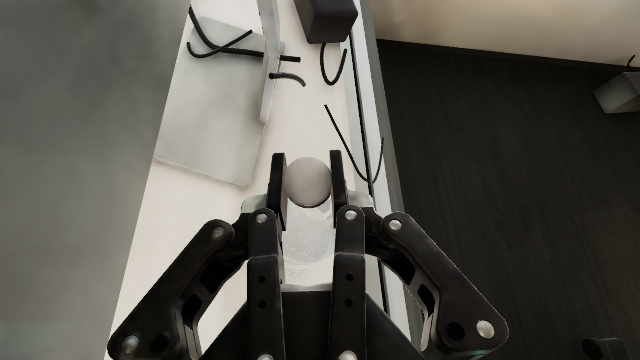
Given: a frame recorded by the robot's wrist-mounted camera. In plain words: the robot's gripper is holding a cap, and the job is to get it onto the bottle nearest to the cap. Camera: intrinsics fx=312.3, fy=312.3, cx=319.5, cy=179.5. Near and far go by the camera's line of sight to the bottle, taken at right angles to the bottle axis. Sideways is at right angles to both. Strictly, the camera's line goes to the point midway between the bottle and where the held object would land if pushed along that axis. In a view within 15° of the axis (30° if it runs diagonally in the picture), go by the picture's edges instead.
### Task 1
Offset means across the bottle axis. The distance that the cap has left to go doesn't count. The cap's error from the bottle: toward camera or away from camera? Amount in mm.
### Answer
Away from camera, 1.1 mm.
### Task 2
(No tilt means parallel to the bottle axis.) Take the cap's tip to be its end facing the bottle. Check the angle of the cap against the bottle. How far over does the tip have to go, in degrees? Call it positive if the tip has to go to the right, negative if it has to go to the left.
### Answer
-4°
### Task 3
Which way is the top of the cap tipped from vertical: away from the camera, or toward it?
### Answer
toward
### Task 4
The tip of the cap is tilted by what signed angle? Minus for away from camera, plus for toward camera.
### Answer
-19°
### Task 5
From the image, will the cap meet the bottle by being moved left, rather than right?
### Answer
No
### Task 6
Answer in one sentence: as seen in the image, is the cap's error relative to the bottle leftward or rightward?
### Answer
Its error is leftward.
